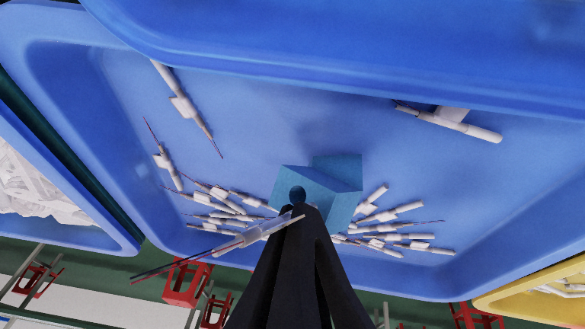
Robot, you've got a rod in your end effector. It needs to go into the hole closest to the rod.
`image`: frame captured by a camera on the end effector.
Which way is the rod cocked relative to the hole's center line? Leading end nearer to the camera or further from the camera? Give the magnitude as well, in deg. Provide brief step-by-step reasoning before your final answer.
Leading end at (312, 207)
50 mm back along its center line: (235, 242)
If it were straight, that would be at (226, 220)
The difference has a component of 5.3 px nearer to the camera
At about 2.2 px/mm, that's 5.3 / 2.2 = 2.4 mm
Its rear end leans asin(2.4 / 50) = 3° that way, so its leading end points further from the camera
Answer: 3° further

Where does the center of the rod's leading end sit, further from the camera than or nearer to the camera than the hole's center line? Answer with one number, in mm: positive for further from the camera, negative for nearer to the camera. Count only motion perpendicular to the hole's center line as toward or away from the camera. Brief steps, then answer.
Leading end at (312, 207), hole at (297, 195)
Gap along the axis ≈ 9.1 mm
Pushed straight in, it lands at (322, 205)
Its miss has a component of 23.7 px nearer to the camera
Scale that way ≈ 1.66 px/mm
Offset = 23.7 / 1.66 = 14.3 mm
Answer: -14.3

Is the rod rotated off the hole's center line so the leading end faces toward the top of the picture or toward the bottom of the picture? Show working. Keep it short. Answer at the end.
Leading end at (312, 207)
50 mm back along its center line: (235, 242)
If it were straight, that would be at (226, 220)
The difference has a component of 22.9 px toward the bottom of the picture
At about 3.38 px/mm, that's 22.9 / 3.38 = 6.8 mm
Its rear end leans asin(6.8 / 50) = 8° that way, so its leading end points toward the top of the picture
Answer: Up
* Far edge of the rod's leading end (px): (307, 207)
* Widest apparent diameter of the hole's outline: 21 px
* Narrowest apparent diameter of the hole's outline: 17 px
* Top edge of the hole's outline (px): (296, 185)
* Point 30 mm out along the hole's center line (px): (257, 198)
